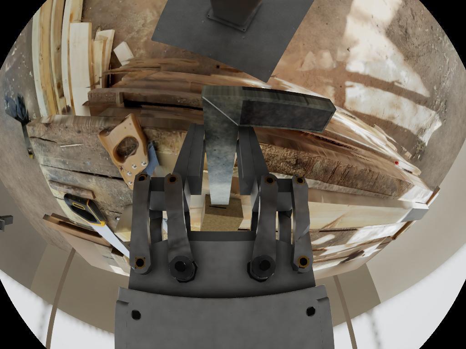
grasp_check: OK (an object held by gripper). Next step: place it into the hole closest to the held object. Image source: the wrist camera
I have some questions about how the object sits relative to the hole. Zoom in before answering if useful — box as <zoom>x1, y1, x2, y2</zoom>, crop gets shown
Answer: <zoom>170, 150, 270, 250</zoom>
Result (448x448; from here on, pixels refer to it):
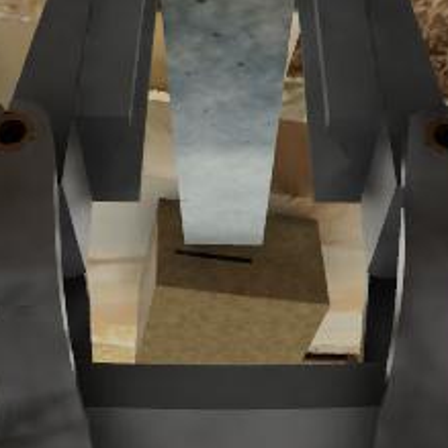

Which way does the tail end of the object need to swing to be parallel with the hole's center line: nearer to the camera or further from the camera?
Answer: further

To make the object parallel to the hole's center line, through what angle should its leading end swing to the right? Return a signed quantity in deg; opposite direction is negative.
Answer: -6

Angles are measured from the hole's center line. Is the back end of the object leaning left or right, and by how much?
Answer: Left, 6°

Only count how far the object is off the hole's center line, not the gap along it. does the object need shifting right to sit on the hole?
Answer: no

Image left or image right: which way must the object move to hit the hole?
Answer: Image left

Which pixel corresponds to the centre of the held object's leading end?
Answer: (223, 242)

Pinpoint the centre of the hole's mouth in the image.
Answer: (213, 256)

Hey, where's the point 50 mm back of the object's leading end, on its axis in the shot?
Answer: (224, 182)

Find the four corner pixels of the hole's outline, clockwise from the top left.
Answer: (175, 249), (251, 258), (251, 263), (174, 254)

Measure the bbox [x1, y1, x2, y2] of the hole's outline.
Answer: [174, 249, 251, 263]

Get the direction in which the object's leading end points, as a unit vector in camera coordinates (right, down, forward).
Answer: [-0.07, 0.51, 0.86]

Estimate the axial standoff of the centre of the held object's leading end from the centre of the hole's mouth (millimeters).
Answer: 8.5 mm

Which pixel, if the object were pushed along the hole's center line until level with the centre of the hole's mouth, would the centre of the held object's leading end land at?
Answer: (218, 257)

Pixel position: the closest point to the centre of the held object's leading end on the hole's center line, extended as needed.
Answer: (218, 241)

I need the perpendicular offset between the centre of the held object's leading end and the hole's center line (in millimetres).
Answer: 1.9 mm
